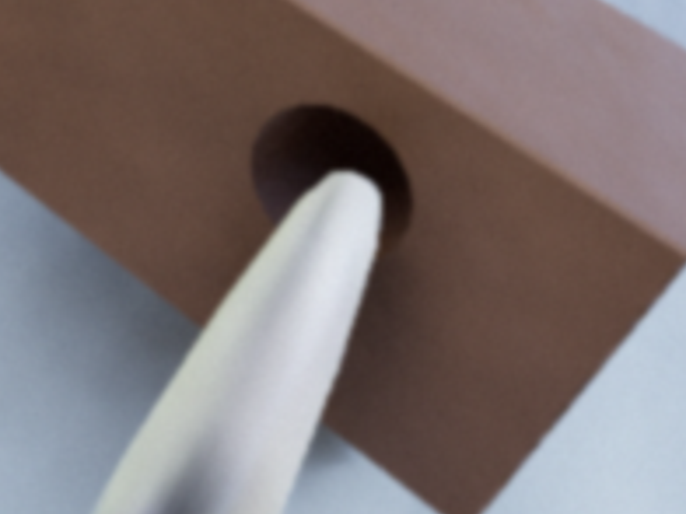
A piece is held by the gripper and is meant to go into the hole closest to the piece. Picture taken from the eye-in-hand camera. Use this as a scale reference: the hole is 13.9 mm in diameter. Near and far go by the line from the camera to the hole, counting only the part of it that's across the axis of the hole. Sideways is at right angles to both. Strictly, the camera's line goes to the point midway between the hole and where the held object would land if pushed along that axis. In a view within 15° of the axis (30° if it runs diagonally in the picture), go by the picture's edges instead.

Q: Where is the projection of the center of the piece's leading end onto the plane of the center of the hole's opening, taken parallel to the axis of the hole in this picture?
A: (373,168)

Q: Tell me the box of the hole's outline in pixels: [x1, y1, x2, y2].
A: [250, 104, 412, 264]

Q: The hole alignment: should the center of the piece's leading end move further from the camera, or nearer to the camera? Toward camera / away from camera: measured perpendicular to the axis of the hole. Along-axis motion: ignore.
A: further

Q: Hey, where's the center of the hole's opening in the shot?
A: (328,185)

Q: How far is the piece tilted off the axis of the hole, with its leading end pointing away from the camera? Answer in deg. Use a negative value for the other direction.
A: -13

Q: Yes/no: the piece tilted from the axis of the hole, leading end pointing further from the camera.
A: no

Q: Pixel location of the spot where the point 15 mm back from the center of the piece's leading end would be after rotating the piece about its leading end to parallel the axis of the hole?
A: (261,287)

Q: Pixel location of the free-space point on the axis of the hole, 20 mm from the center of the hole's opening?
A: (200,314)

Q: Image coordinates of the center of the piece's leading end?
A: (355,188)

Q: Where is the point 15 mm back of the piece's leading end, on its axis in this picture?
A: (276,342)
